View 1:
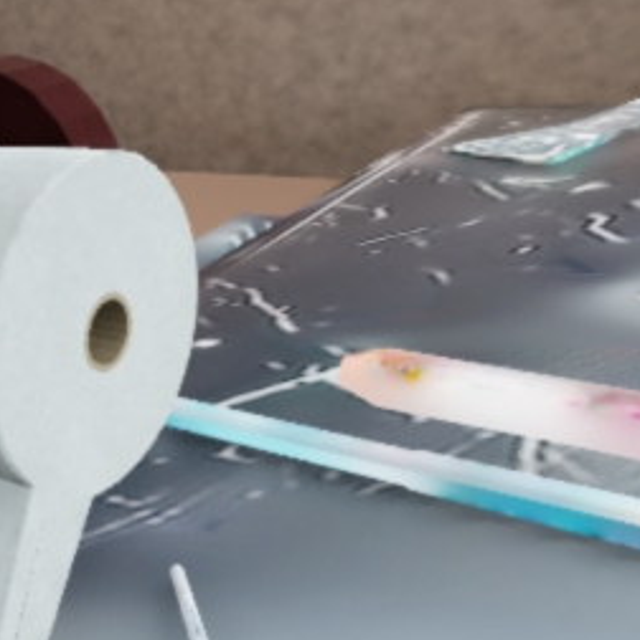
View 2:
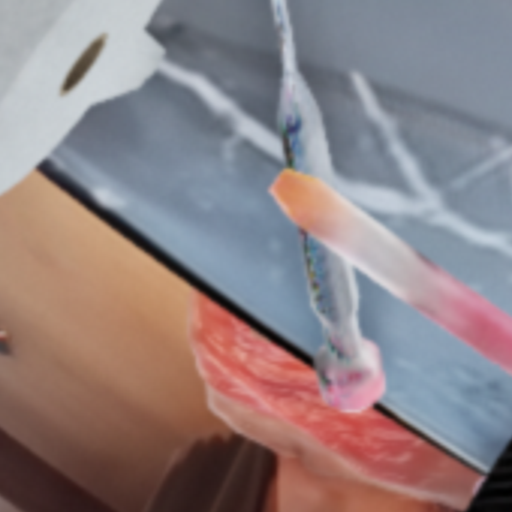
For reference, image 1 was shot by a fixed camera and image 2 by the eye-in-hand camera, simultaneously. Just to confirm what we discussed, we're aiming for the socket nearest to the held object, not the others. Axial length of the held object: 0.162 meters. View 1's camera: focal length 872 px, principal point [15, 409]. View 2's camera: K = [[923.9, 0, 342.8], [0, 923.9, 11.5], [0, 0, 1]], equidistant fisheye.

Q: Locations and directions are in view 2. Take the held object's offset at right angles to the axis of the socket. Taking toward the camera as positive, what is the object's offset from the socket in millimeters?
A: 1.7 mm
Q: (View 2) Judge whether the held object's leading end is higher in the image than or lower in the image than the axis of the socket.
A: Higher
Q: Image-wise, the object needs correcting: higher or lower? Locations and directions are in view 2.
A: Lower
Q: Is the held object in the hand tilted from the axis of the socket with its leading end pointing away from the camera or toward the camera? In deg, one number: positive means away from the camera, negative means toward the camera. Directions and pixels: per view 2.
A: 0
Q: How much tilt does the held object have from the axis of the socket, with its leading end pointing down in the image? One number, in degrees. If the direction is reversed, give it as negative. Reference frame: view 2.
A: -1
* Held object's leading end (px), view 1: [345, 370]
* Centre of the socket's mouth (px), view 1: [108, 333]
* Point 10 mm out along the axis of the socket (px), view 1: [166, 343]
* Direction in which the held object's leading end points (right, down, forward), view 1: [-0.74, -0.21, 0.64]
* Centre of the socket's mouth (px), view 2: [83, 65]
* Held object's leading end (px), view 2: [277, 179]
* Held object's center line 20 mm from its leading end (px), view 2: [384, 257]
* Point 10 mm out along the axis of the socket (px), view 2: [135, 104]
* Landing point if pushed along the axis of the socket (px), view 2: [95, 45]
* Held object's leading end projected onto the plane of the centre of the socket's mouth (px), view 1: [123, 329]
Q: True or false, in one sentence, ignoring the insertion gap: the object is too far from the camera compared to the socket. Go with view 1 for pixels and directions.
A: True, it is too far from the camera.
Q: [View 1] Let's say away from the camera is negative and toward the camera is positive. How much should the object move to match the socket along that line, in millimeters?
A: +3.8 mm
